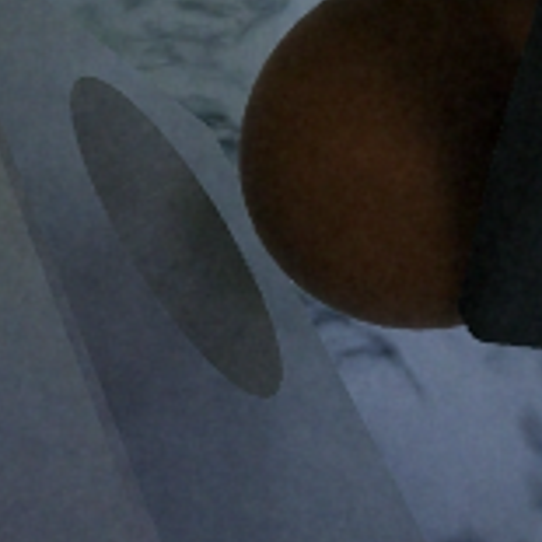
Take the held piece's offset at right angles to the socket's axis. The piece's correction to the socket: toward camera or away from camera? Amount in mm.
Toward camera, 3.9 mm.
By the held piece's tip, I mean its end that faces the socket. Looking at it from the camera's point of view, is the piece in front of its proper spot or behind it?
behind
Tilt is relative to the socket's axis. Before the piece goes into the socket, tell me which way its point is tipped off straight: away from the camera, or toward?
Toward
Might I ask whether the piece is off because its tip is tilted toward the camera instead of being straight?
Yes
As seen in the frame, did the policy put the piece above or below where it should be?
Below
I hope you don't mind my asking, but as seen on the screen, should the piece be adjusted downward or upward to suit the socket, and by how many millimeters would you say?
Upward, 5.0 mm
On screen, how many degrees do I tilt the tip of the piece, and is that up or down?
3°, down
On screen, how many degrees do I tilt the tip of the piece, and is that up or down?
3°, down
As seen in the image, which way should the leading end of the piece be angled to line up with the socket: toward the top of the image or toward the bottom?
bottom
